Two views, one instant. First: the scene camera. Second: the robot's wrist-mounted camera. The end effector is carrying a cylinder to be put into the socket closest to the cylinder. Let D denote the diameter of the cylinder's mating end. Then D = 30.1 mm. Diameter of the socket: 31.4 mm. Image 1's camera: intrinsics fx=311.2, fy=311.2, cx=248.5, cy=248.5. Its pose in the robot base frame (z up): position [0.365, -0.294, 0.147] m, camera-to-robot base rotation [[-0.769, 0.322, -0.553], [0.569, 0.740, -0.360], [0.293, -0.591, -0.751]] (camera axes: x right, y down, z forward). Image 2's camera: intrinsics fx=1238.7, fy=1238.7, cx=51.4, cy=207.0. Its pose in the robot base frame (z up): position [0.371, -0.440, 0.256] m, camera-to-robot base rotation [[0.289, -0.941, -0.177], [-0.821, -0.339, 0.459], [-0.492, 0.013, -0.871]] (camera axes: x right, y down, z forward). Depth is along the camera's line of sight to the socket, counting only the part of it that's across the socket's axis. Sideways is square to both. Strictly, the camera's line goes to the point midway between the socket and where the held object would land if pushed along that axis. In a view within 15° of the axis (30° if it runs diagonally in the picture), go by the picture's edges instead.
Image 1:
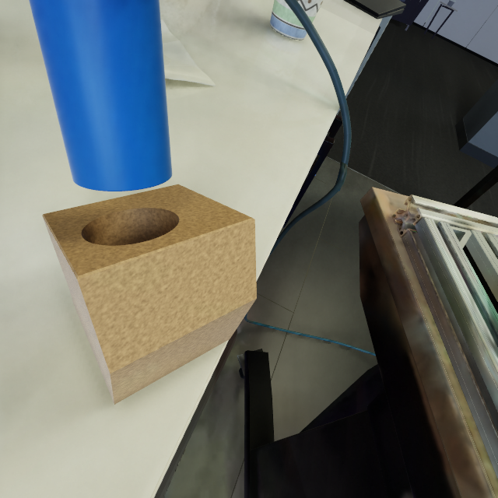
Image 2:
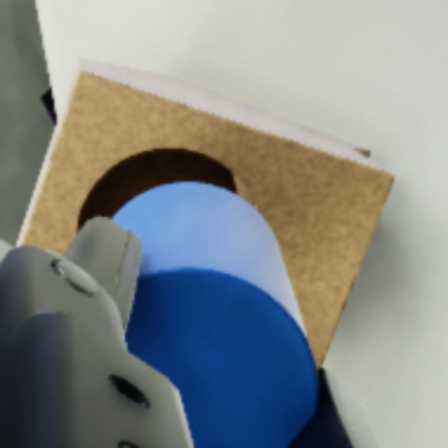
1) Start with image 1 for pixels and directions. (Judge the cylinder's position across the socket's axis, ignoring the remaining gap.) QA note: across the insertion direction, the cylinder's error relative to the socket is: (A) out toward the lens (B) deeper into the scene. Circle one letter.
B
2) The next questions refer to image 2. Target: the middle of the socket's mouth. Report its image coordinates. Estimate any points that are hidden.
[167, 237]
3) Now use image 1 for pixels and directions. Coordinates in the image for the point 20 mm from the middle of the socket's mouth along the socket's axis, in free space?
[118, 164]
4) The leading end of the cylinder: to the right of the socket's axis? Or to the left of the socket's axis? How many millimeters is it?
right, 1.1 mm
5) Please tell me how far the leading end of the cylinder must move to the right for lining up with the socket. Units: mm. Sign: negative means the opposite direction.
-1.1
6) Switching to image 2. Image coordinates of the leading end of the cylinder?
[187, 273]
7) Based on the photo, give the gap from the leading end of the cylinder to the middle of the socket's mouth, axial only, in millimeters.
15.6 mm
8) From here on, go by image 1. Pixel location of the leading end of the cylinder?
[124, 175]
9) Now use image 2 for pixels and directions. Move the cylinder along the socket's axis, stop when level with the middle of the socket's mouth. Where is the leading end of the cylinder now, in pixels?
[179, 252]
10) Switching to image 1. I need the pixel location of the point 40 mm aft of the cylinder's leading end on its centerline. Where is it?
[100, 24]
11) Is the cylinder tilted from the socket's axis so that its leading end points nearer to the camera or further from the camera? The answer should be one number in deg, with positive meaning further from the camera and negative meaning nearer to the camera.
4
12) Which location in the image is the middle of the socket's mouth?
[132, 224]
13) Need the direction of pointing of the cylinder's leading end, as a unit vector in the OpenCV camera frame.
[-0.05, 0.86, 0.51]
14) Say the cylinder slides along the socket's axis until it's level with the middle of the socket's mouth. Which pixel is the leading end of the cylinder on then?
[134, 220]
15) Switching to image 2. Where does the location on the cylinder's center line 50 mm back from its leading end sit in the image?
[189, 373]
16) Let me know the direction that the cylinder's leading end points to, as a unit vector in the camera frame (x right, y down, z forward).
[0.10, -0.19, 0.98]
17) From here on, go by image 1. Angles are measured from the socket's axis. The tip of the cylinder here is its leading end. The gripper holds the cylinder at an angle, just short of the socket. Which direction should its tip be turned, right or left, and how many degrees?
Right, 3 degrees
